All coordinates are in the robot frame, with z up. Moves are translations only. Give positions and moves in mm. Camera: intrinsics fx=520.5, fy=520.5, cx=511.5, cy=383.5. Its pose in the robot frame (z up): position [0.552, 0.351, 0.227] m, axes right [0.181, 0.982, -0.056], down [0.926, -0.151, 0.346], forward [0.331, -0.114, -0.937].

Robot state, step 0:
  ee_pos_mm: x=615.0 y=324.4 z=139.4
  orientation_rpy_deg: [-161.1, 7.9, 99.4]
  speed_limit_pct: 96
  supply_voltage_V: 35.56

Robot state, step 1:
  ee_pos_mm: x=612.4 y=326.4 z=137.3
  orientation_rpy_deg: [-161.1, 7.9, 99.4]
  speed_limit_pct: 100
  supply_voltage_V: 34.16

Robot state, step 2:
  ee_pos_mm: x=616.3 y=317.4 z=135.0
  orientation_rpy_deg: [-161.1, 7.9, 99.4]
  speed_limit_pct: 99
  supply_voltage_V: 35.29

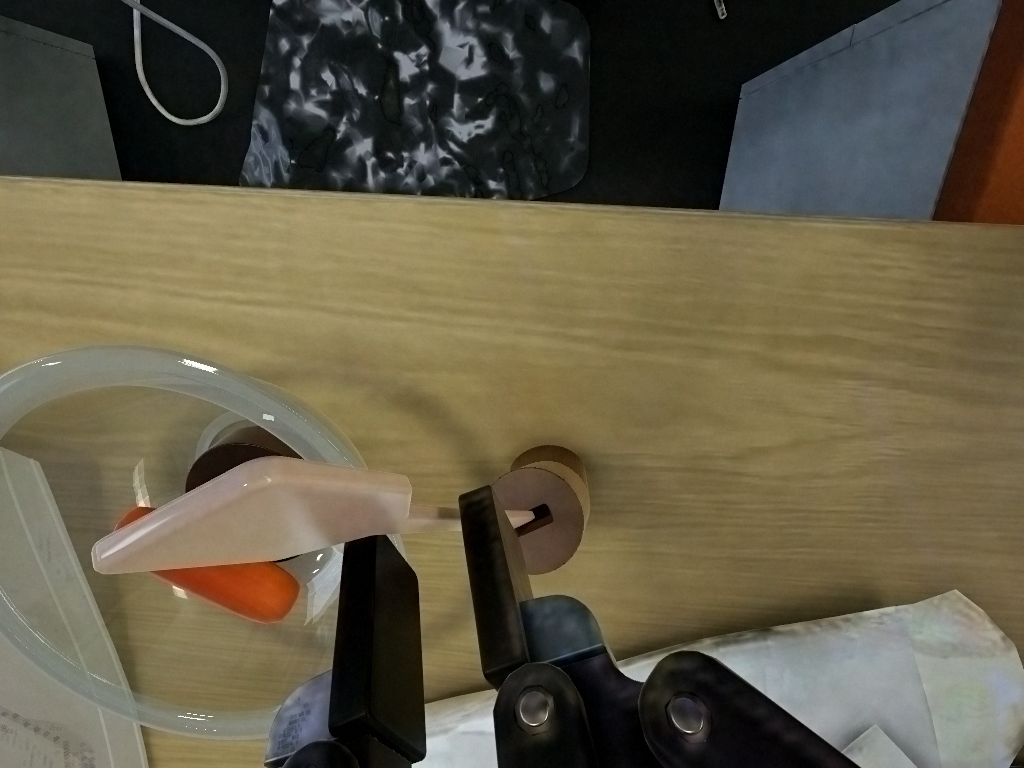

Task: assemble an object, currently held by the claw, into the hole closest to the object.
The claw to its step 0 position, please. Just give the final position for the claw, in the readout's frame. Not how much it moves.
x=615.0 y=324.4 z=139.4
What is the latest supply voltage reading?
35.29 V
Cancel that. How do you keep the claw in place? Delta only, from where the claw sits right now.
x=0.0 y=0.0 z=0.0
